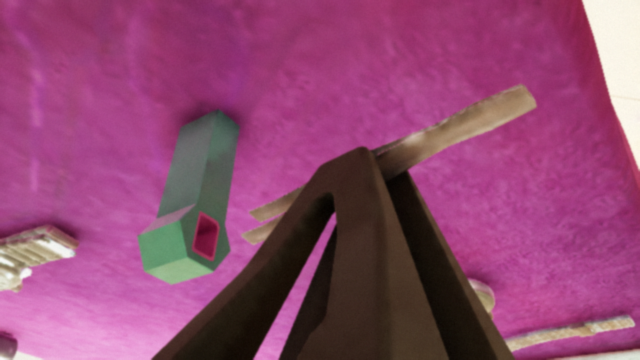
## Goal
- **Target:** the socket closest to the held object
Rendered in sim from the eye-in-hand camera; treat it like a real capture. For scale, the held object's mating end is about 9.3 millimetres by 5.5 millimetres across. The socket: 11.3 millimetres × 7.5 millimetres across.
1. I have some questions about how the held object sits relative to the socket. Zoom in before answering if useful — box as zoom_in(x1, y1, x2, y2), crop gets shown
zoom_in(170, 150, 360, 340)
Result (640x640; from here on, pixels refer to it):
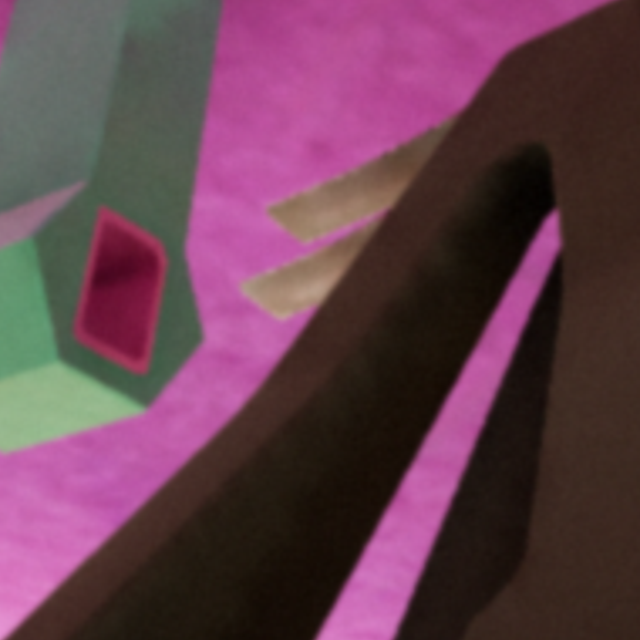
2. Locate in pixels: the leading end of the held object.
[269, 264]
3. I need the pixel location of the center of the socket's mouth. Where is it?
[122, 290]
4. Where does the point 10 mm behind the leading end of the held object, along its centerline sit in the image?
[357, 221]
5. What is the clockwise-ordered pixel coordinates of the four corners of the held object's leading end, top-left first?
[260, 206], [301, 240], [278, 324], [235, 289]
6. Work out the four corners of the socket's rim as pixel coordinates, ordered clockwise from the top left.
[103, 217], [162, 254], [142, 365], [80, 330]
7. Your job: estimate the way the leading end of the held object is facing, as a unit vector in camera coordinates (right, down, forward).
[-0.76, 0.39, 0.52]
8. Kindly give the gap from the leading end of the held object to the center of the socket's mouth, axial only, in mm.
19.1 mm
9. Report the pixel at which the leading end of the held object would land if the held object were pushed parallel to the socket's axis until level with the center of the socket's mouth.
[105, 319]
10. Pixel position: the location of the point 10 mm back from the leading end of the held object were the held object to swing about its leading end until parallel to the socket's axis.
[363, 233]
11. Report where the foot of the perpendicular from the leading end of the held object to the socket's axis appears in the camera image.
[284, 235]
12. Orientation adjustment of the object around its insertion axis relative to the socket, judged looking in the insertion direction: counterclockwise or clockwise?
counterclockwise
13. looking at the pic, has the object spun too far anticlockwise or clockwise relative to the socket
clockwise
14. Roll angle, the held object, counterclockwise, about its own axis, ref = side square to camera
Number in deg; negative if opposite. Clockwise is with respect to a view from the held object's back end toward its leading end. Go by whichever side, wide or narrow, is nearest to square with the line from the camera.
36
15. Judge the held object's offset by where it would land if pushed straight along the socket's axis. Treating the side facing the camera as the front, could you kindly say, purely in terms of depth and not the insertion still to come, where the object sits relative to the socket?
In front of it
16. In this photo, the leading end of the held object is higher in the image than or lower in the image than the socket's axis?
lower
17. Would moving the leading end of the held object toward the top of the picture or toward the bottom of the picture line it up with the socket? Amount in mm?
up, 1.9 mm
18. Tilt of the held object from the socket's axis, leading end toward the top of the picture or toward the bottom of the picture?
down
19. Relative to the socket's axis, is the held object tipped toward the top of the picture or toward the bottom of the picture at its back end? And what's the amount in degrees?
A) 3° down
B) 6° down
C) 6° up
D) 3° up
C
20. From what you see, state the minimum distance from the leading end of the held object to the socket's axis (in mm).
3.7 mm
